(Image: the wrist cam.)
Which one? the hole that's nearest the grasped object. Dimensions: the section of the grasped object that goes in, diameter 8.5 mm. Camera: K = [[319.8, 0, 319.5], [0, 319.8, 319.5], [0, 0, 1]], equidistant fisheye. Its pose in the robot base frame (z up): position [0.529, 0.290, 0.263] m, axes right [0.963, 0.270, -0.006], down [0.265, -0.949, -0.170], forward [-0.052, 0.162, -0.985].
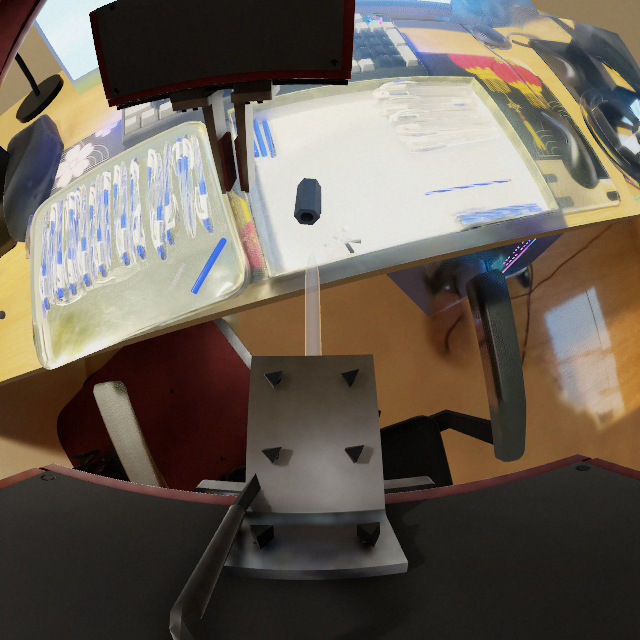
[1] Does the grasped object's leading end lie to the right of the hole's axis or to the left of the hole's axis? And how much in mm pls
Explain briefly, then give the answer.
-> Leading end at (311, 255), hole at (306, 217)
Gap along the axis ≈ 36.5 mm
Pushed straight in, it lands at (314, 215)
Its miss has a component of 7.4 px to the right
Scale that way ≈ 1.41 px/mm
Offset = 7.4 / 1.41 = 5.2 mm
Answer: right, 5.2 mm
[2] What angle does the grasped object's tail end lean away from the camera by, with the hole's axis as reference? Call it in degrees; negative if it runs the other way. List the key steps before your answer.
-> If it were straight, the grasped object would be seen about 52° from end-on
It's seen about 52° from end-on
Its tail end leans 52 - 52 = 0°
Answer: 0
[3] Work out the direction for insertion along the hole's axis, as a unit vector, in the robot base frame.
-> [-0.23, 0.93, -0.28]
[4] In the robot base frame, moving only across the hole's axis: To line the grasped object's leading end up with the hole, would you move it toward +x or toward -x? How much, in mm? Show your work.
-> Move to the right ≈ -5.2 mm, along [0.97, 0.22, -0.07]
Move further from the camera ≈ 2.3 mm, along [0.00, -0.29, -0.96]
x: -5.2 × 0.97 + 2.3 × 0.0 = -5.0 mm
Answer: -x, 5.0 mm
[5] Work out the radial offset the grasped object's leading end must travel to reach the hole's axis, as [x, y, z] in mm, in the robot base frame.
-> [-5.1, -1.8, -1.9]
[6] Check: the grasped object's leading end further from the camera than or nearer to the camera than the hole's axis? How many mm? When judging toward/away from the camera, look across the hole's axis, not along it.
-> nearer, 2.3 mm
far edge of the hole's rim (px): (306, 221)
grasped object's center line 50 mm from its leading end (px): (312, 325)
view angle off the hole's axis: 45 deg
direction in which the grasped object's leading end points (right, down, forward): [-0.02, -0.89, 0.45]
